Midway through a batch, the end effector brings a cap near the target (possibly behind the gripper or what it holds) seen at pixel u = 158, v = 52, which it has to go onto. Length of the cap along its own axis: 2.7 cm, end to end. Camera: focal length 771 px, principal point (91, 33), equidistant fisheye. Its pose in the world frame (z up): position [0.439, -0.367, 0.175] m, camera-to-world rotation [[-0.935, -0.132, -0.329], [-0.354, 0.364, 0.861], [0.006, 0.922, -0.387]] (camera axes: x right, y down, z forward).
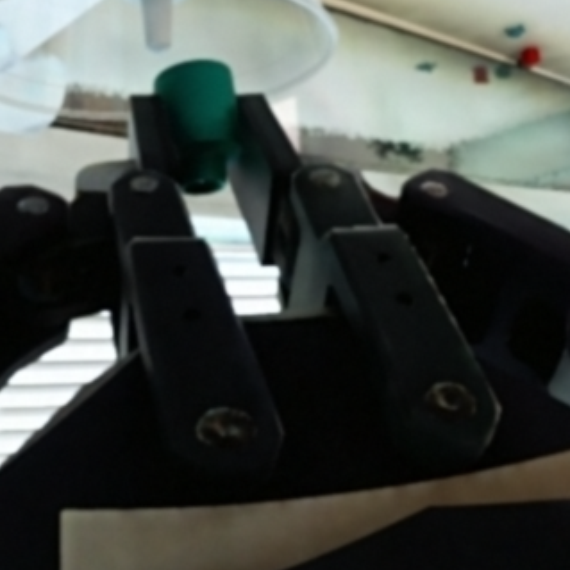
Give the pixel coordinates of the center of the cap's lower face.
(192, 76)

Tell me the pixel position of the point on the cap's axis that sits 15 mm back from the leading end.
(198, 136)

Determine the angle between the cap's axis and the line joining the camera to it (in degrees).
60°

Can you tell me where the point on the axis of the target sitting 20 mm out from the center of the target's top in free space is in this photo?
(162, 138)

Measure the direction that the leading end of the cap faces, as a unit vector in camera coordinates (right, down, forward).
[-0.02, -0.84, 0.55]

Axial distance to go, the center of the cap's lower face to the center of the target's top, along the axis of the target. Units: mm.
4.6 mm

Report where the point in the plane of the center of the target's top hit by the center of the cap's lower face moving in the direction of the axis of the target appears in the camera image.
(191, 57)

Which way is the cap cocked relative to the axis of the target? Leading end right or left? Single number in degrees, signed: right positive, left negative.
-2

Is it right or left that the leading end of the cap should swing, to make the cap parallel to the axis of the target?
right

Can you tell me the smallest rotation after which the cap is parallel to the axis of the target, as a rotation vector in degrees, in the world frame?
[-10, -3, 0]

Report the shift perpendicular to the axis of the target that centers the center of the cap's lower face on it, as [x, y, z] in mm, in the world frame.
[8.5, -0.6, 0.0]

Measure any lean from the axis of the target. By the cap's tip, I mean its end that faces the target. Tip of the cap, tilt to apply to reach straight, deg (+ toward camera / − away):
10°

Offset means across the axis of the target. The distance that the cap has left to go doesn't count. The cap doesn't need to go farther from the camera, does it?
No, it doesn't.

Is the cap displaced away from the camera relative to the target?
Yes

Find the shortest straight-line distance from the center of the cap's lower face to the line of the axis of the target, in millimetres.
8.5 mm
